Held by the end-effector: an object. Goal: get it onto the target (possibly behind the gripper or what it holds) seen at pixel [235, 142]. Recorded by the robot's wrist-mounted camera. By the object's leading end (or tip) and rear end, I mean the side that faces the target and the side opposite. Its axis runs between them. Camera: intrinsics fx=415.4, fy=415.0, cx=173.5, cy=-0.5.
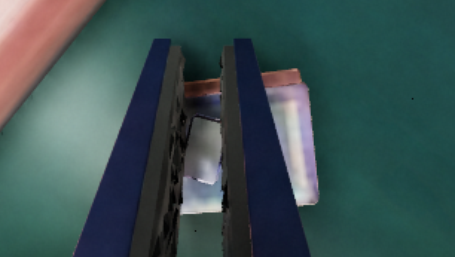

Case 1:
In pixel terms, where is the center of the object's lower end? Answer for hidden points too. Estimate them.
[204, 147]

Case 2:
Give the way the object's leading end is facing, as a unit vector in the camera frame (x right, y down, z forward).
[0.10, 0.17, 0.98]

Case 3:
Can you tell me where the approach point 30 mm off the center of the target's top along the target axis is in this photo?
[268, 170]

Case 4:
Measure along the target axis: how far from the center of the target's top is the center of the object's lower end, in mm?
Hard to tell when looking along the axis: roughly 0 to 10 mm. A side view would settle it.

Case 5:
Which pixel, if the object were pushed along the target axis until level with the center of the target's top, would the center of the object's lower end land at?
[202, 144]

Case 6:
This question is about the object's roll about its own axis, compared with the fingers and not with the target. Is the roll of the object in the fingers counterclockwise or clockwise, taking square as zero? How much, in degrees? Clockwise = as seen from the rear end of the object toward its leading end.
clockwise, 14°

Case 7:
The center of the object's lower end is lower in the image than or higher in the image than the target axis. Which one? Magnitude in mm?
lower, 0.4 mm
